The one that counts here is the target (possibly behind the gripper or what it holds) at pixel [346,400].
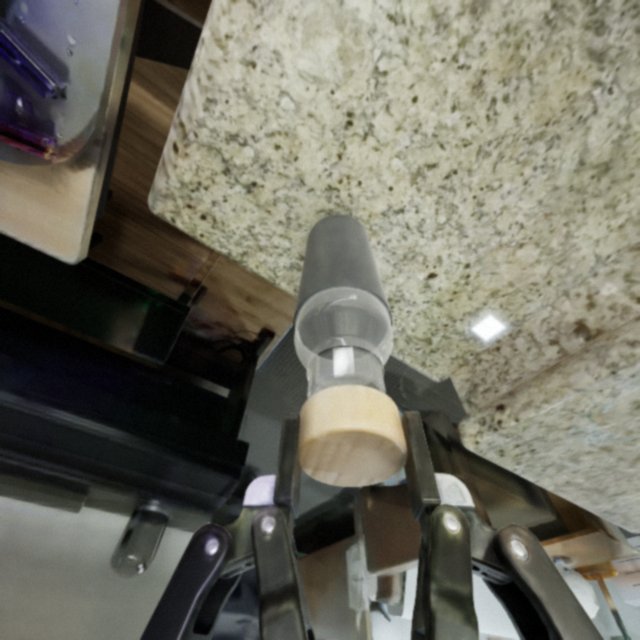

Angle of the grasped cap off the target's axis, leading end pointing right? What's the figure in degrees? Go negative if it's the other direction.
0
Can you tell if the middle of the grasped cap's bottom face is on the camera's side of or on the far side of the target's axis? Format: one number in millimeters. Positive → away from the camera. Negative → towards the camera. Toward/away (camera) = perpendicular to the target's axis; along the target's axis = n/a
-2.6
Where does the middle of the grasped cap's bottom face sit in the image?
(348, 417)
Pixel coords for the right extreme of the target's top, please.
(386, 399)
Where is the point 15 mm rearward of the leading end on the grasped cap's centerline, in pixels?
(350, 444)
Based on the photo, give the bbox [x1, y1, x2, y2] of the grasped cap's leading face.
[300, 383, 398, 444]
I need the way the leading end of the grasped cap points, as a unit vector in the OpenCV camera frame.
[0.02, -0.58, 0.81]
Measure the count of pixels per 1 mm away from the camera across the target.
1.2
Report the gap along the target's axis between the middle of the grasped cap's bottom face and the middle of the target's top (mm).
12.1
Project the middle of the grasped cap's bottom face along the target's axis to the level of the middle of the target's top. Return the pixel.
(347, 397)
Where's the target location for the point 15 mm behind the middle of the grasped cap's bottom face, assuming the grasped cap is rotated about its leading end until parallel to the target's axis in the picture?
(350, 444)
